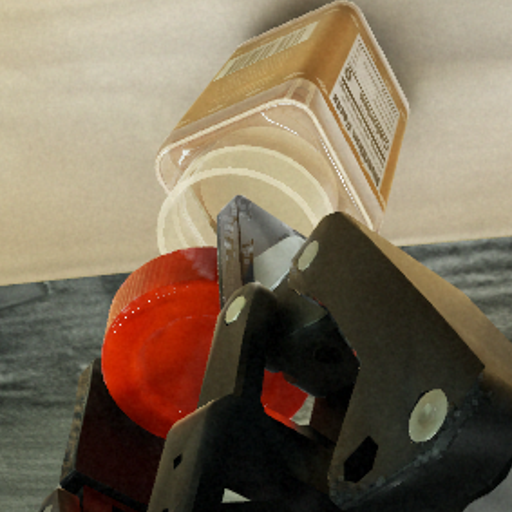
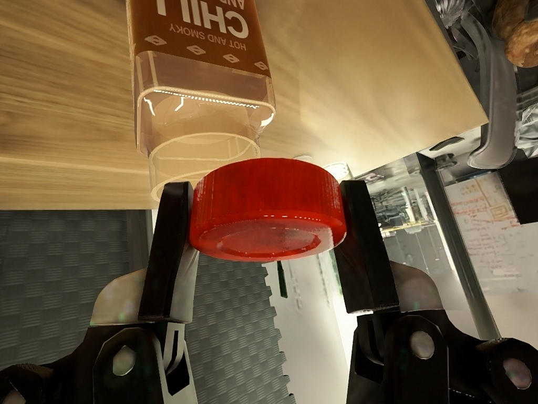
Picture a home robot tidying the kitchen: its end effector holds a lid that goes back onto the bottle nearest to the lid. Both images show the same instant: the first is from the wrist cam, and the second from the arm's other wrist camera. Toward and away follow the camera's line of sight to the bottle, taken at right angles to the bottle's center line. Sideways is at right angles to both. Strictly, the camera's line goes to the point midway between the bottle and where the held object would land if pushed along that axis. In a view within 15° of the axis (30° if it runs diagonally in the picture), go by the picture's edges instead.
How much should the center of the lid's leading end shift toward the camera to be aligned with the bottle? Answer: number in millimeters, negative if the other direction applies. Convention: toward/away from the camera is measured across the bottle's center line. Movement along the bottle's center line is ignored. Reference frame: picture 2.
-7.0
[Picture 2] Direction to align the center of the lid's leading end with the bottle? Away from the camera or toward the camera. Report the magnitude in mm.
7.0 mm away
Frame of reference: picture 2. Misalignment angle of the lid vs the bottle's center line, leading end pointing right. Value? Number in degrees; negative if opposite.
9
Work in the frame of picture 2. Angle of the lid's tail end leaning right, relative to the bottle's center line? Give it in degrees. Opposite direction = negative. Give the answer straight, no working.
-9
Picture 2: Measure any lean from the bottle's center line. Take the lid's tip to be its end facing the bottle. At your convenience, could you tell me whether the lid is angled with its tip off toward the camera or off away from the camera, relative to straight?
Away
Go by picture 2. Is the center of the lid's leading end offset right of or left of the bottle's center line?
Right
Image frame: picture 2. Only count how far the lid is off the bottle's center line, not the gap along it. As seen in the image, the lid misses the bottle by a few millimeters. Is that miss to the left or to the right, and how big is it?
To the right, 16.8 mm
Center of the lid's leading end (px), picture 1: (210, 331)
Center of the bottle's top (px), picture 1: (240, 246)
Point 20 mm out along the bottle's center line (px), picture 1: (214, 298)
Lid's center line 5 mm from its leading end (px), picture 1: (209, 345)
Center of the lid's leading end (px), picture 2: (267, 199)
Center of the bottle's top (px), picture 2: (212, 190)
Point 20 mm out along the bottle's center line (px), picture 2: (220, 251)
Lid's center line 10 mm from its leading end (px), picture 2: (268, 230)
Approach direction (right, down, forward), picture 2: [-0.19, -0.96, 0.22]
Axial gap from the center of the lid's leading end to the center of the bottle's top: 7.6 mm
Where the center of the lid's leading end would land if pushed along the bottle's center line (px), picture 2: (262, 176)
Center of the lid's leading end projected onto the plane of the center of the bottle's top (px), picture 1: (220, 311)
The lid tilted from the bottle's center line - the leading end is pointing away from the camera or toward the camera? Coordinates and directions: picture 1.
Away
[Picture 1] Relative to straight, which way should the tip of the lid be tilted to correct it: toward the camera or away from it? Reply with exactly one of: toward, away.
toward
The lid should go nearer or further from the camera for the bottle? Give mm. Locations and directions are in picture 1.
Nearer, 18.0 mm.
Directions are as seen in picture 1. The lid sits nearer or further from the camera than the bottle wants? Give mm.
Further, 18.0 mm.
